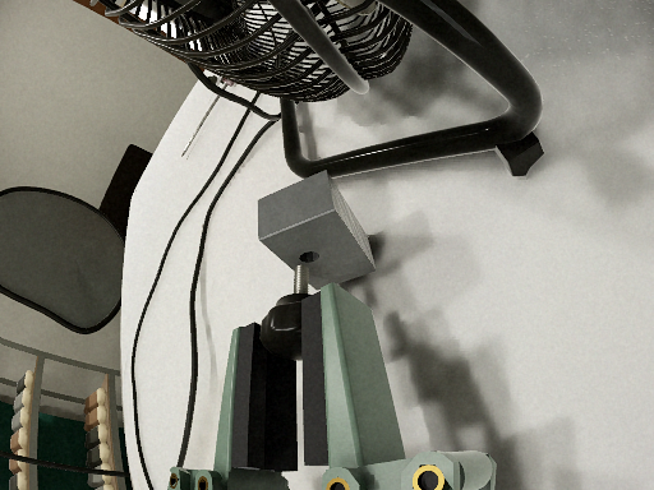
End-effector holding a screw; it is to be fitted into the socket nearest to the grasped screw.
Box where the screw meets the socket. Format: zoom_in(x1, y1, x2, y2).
zoom_in(240, 220, 380, 360)
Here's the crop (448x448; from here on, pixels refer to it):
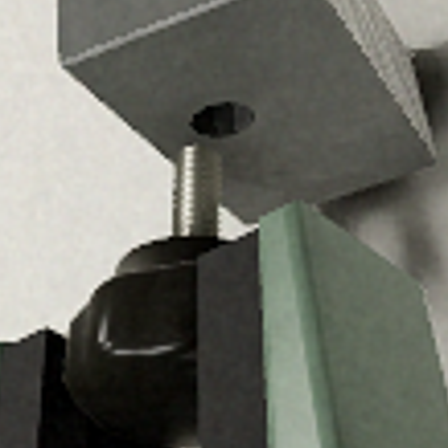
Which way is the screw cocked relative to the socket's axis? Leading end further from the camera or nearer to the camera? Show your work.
If it were straight, the screw would be seen about 59° from end-on
It's seen about 51° from end-on
Its back end leans 59 - 51 = 8° nearer to the camera, so its leading end points further from the camera
Answer: Further
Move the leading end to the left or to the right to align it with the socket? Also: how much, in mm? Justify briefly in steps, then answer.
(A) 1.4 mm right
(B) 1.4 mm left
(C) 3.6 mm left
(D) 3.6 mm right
Leading end at [197, 160], socket at [222, 120]
Gap along the axis ≈ 1.6 mm
Pushed straight in, it lands at [196, 148]
Its miss has a component of 29.9 px to the left
Scale that way ≈ 8.32 px/mm
Offset = 29.9 / 8.32 = 3.6 mm
Answer: D
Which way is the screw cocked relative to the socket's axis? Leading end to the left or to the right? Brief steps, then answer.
Leading end at [197, 160]
30 mm back along its center line: [193, 380]
If it were straight, that would be at [227, 392]
The difference has a component of 31.1 px to the left
At about 9.35 px/mm, that's 31.1 / 9.35 = 3.3 mm
Its back end leans asin(3.3 / 30) = 6° that way, so its leading end points to the right
Answer: Right
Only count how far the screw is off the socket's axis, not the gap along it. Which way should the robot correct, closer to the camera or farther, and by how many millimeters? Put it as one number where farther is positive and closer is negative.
-5.8 mm
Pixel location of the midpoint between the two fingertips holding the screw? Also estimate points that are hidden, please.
[188, 343]
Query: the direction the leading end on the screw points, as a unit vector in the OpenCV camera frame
[-0.03, -0.73, 0.68]
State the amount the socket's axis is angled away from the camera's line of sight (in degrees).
57
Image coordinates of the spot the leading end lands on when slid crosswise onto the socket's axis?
[224, 131]
